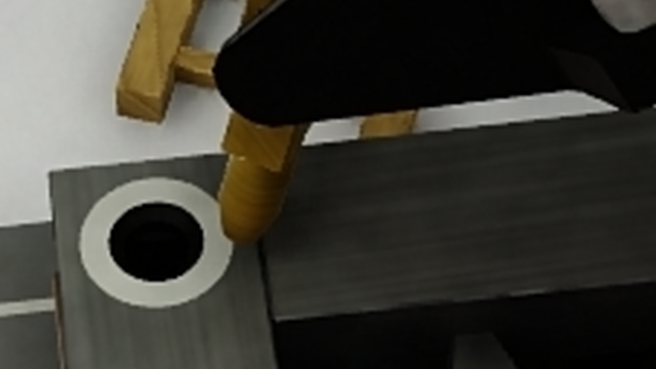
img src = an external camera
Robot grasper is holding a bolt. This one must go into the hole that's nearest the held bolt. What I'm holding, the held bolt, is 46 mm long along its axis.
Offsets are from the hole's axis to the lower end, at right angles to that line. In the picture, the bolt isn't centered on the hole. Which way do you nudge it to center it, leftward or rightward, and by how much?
Leftward, 8.1 mm

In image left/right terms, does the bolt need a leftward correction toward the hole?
Yes

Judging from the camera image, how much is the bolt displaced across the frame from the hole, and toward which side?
8.1 mm toward the right

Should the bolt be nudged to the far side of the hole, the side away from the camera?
Yes

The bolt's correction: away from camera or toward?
Away from the camera.

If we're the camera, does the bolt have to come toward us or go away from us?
away from us

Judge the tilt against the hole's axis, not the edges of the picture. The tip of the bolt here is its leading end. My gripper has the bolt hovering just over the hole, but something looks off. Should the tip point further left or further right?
Further right.

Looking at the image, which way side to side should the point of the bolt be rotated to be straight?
Right

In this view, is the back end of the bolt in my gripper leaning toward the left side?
No

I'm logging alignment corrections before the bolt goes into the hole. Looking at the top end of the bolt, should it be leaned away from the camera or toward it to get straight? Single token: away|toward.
toward
